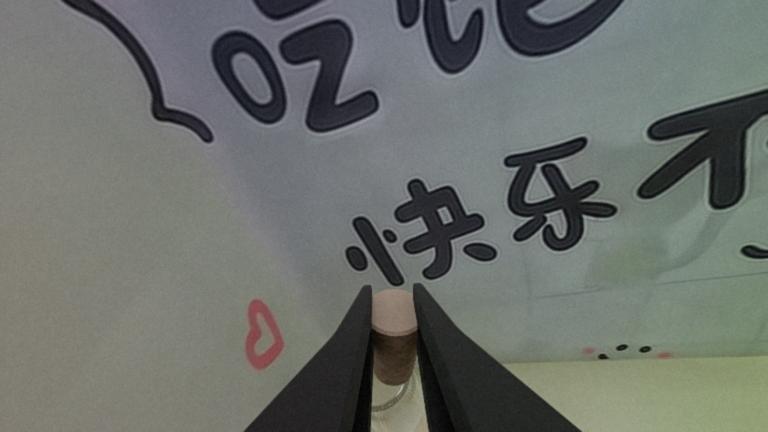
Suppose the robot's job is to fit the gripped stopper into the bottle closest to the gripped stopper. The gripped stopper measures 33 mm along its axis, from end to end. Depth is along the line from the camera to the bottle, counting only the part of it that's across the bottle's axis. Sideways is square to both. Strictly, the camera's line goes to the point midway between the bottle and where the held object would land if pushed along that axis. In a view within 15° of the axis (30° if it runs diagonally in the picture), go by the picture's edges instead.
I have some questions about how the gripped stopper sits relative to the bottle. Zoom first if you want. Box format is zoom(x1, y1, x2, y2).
zoom(330, 282, 480, 432)
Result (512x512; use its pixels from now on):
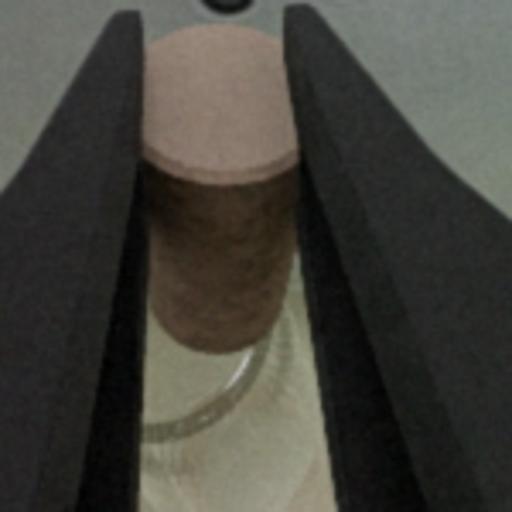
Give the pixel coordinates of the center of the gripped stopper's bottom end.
[215, 292]
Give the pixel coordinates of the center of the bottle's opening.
[164, 313]
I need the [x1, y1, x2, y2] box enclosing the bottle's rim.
[81, 231, 249, 409]
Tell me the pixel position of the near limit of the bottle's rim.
[206, 391]
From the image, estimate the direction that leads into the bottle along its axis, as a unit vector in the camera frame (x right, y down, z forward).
[0.29, 0.79, 0.54]
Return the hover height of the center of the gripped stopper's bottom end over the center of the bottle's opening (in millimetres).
2.5
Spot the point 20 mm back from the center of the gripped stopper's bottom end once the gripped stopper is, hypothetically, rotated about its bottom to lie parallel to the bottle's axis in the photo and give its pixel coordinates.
[167, 201]
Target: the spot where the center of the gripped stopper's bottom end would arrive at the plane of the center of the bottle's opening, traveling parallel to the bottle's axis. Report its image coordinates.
[221, 302]
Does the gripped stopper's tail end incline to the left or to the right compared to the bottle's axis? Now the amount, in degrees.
18° right
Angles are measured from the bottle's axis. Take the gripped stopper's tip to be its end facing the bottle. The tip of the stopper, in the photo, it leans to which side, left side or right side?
left
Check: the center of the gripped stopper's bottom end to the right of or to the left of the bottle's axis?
Right
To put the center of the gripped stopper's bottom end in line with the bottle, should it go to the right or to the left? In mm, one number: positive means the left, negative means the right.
6.6
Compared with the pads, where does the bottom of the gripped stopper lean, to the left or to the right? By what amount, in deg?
2° left
